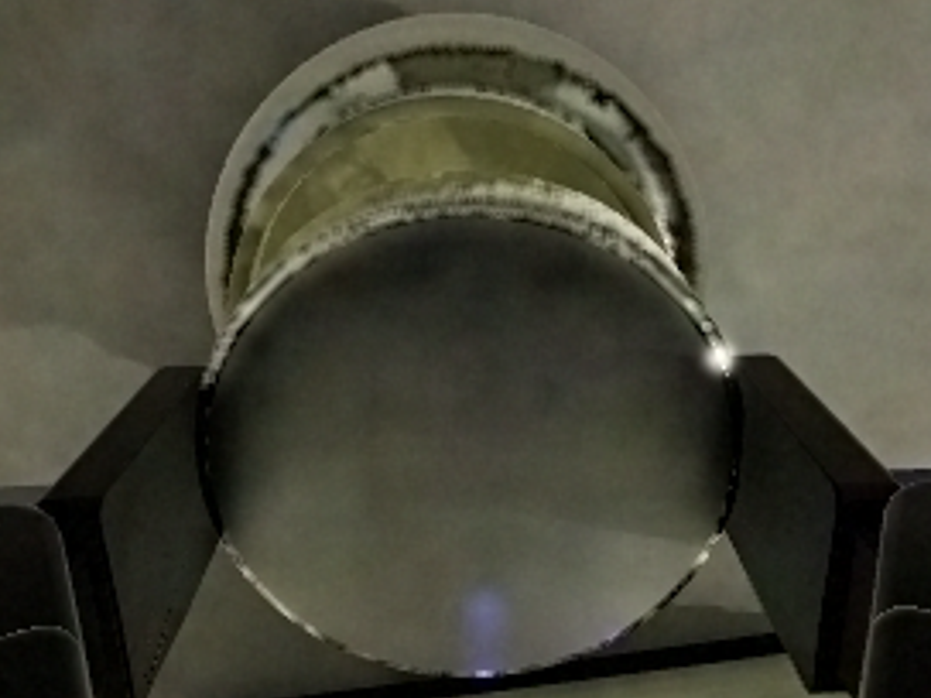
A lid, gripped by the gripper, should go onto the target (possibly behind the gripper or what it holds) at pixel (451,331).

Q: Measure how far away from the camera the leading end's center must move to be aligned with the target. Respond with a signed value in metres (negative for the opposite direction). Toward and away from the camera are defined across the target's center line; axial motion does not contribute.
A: -0.0079

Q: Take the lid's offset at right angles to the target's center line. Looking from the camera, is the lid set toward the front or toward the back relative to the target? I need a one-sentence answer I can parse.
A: It is set toward the back.

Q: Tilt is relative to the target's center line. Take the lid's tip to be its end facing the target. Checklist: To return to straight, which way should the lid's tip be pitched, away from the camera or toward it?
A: The tip should be pitched 4.6° away from the camera.

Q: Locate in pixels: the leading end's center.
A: (469, 417)

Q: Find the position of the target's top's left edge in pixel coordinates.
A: (223, 315)

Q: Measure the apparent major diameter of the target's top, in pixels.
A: 455

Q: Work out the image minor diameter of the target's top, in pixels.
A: 430

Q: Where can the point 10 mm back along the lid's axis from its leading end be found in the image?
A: (469, 457)

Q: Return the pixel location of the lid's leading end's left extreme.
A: (219, 403)

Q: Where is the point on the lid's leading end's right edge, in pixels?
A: (715, 431)

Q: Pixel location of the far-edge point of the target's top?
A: (438, 530)

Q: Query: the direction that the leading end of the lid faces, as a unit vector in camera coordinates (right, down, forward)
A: [0.00, -0.42, 0.91]

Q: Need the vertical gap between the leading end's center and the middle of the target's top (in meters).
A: 0.0107

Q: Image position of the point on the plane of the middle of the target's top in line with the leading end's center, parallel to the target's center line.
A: (470, 386)
